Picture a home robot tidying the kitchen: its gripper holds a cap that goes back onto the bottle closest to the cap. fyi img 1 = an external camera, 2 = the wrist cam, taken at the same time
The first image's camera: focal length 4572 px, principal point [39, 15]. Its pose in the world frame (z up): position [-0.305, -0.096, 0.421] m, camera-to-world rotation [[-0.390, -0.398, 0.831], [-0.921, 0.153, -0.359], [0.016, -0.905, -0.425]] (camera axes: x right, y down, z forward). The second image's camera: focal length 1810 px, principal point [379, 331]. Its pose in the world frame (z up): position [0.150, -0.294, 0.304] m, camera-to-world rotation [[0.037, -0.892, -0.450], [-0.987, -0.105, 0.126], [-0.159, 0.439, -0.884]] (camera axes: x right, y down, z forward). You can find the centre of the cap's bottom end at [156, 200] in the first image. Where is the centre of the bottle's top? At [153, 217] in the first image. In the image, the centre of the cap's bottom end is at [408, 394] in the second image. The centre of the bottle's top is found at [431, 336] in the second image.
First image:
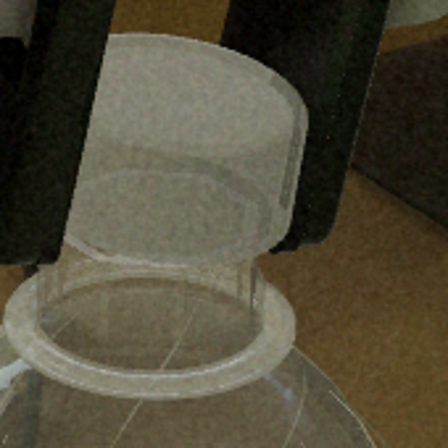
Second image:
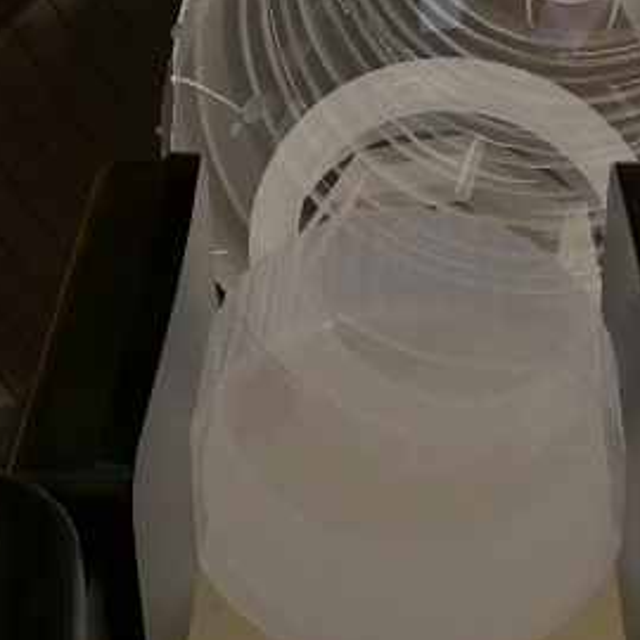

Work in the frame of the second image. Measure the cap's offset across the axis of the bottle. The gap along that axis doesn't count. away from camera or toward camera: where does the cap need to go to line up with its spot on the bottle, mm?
toward camera, 3.0 mm

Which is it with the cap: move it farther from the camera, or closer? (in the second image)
Move it closer to the camera, 3.0 mm.

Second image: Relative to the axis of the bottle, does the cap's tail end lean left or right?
Right

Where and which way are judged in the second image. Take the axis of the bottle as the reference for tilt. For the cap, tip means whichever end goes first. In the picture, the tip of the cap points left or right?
left
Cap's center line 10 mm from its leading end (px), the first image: [171, 118]
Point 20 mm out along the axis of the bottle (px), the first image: [158, 51]
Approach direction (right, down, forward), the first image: [-0.02, 0.90, 0.43]
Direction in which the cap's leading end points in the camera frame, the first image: [-0.15, 0.89, 0.42]
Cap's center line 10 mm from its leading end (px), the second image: [405, 476]
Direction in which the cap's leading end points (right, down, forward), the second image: [0.04, -0.49, 0.87]
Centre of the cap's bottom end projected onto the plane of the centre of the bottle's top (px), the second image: [416, 370]
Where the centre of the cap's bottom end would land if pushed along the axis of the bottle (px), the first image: [155, 230]
